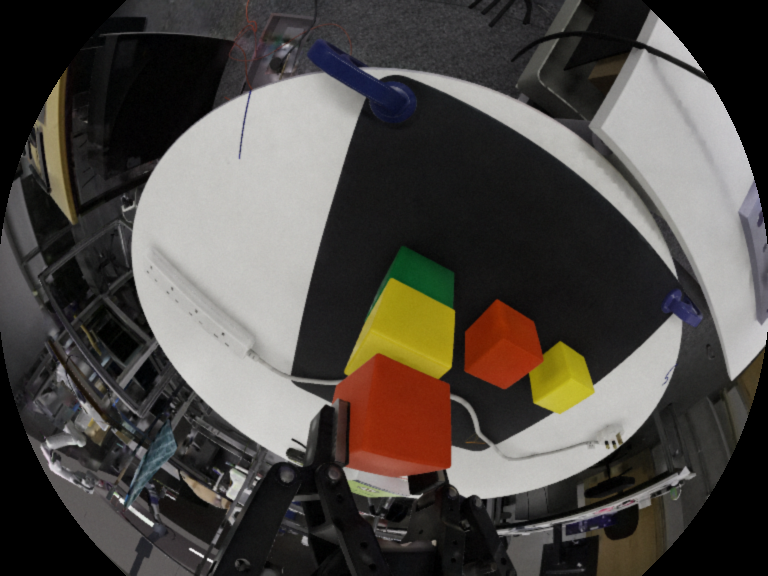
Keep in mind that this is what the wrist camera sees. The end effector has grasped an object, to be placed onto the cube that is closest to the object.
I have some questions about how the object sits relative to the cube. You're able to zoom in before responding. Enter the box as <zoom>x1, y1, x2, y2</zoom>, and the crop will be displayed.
<zoom>290, 260, 550, 520</zoom>
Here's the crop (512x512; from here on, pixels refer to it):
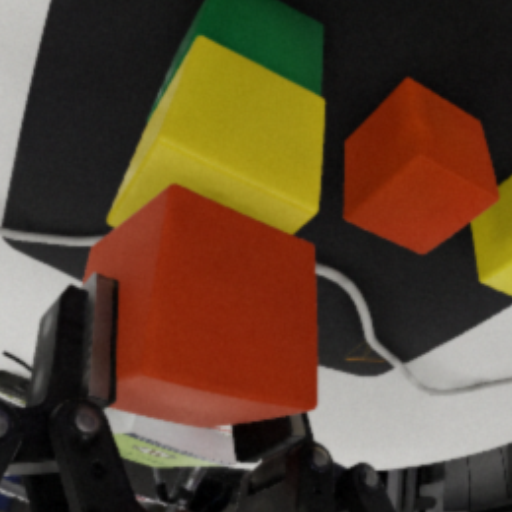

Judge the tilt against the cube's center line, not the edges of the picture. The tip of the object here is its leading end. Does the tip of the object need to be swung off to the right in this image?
Yes.

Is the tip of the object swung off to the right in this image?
No.

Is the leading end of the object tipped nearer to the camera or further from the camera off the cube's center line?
Nearer

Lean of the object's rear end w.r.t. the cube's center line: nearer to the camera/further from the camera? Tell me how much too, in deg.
Further, 4°

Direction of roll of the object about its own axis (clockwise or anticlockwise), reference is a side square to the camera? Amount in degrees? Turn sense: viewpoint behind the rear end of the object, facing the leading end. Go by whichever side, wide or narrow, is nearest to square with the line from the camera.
Clockwise, 32°

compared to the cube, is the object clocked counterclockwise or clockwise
clockwise

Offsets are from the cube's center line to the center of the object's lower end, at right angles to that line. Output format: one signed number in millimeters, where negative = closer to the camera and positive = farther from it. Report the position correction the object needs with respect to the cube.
-6.7

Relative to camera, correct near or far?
Near
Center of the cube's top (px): (203, 221)
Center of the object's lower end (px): (198, 246)
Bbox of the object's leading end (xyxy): [89, 178, 317, 293]
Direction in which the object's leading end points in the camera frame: [0.11, -0.65, 0.75]
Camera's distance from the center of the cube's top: 15.7 cm
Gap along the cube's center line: 4.5 mm
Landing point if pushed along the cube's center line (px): (201, 234)
